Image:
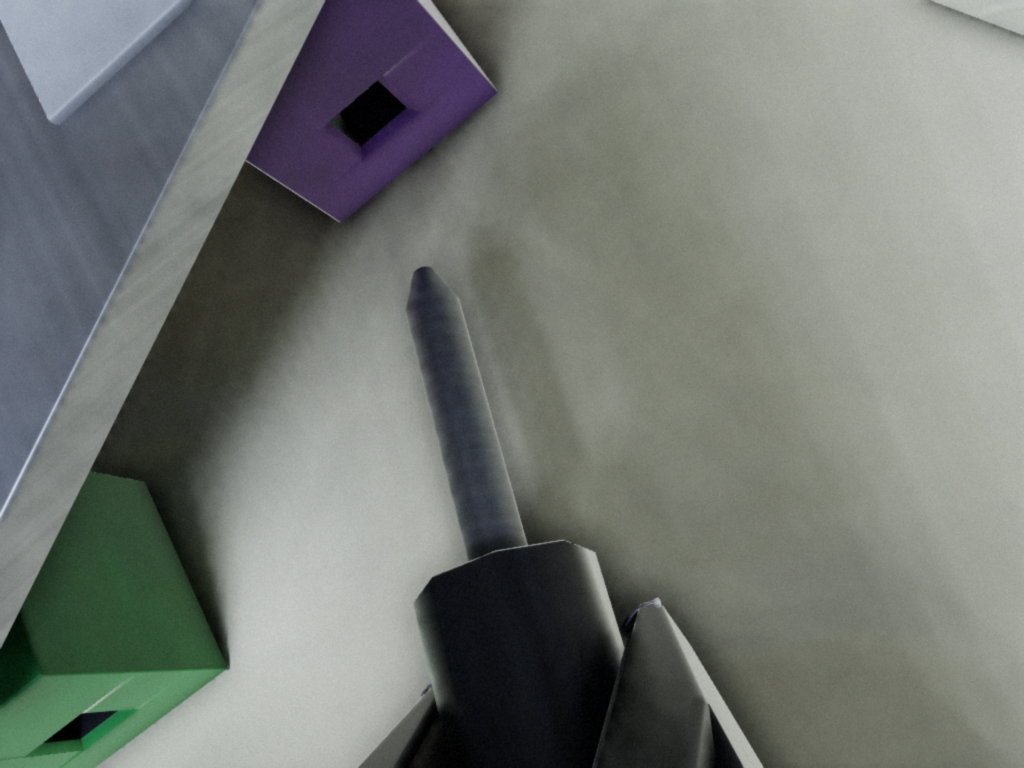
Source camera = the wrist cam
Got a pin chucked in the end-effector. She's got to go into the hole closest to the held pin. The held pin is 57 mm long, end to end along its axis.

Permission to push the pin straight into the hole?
No. Tilt the pin's tail end 14.5° right, pivoting on its leading end. Move the pin 0.0035 m right. Then push it straight in.
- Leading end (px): (422, 270)
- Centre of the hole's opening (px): (371, 118)
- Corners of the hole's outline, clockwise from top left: (330, 125), (377, 83), (410, 111), (364, 151)
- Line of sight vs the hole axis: 51.3°
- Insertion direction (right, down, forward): [-0.49, -0.78, 0.39]
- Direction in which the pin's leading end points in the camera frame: [-0.26, -0.88, 0.41]
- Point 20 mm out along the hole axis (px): (467, 268)
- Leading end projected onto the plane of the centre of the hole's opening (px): (339, 135)
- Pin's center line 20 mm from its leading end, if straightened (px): (531, 445)
